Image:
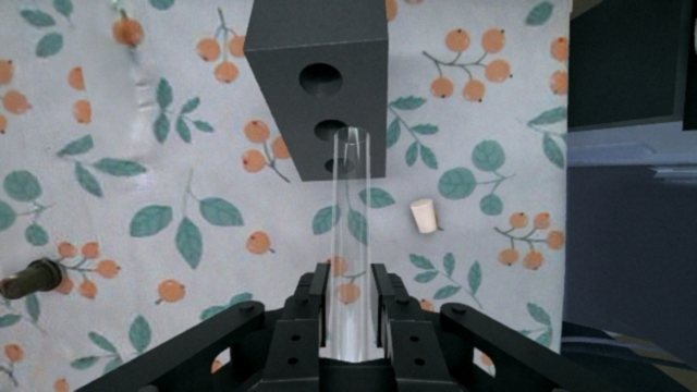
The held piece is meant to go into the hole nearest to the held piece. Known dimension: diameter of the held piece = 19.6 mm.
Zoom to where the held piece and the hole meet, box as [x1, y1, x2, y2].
[260, 80, 430, 250]
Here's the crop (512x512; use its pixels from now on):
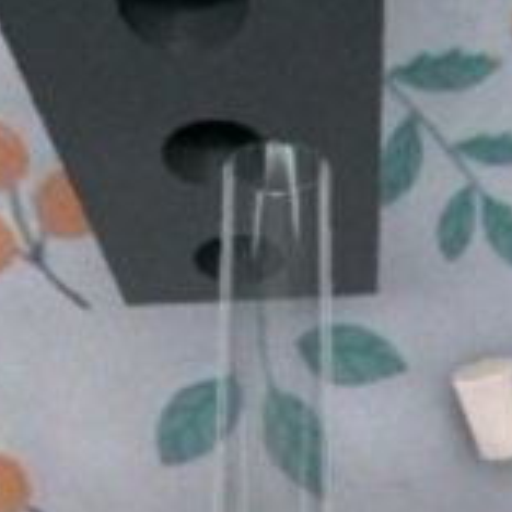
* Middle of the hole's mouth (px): (216,155)
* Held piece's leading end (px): (276,168)
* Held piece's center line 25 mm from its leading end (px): (275,292)
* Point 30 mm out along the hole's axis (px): (211,289)
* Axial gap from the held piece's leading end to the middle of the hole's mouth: 4.5 mm
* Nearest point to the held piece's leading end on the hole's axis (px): (215,174)
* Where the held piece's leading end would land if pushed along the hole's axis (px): (276,149)
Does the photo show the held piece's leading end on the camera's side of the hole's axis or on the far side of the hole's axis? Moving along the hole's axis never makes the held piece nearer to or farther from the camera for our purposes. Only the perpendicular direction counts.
Camera's side
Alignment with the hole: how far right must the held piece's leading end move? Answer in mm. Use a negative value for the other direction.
-11.5
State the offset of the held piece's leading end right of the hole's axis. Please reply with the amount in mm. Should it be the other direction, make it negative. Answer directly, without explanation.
11.5
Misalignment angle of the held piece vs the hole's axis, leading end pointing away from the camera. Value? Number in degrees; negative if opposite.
-9.5
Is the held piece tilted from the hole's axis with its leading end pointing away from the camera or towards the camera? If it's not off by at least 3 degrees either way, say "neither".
Towards
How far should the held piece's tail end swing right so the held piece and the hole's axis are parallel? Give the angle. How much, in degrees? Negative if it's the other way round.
0.4
